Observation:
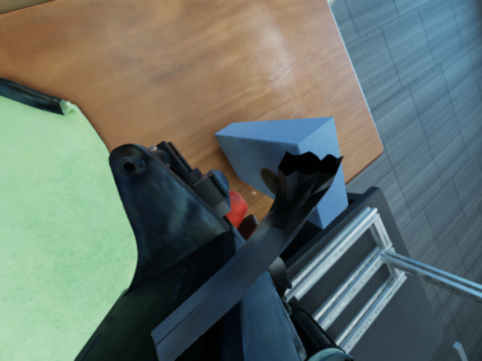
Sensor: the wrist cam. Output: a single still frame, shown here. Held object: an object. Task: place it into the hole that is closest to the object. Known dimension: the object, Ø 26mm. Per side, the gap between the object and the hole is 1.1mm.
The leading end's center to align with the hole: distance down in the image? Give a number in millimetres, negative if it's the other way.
6.3
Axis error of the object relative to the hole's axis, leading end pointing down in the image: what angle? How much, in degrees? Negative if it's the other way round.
-1
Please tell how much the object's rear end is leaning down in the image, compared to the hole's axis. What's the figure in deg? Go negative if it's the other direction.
1
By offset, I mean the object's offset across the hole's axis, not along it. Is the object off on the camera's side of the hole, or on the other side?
the camera's side
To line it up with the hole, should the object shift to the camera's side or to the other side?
the other side
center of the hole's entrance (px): (273, 184)
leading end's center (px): (242, 198)
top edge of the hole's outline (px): (261, 170)
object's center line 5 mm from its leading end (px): (236, 203)
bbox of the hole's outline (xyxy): [261, 169, 288, 200]
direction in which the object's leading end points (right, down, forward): [0.77, -0.59, 0.24]
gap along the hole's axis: 26.2 mm
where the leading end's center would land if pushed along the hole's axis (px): (271, 176)
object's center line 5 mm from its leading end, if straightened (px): (236, 203)
